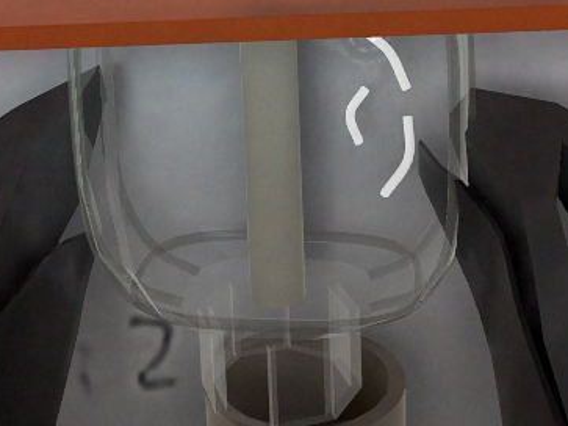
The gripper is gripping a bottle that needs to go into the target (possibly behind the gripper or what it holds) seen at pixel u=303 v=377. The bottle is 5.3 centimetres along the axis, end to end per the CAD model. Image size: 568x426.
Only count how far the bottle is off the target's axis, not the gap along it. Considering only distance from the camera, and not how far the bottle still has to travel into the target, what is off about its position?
It is too close to the camera
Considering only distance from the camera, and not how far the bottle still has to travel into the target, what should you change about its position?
Move it farther from the camera
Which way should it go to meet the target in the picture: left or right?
Right
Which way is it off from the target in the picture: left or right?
Left
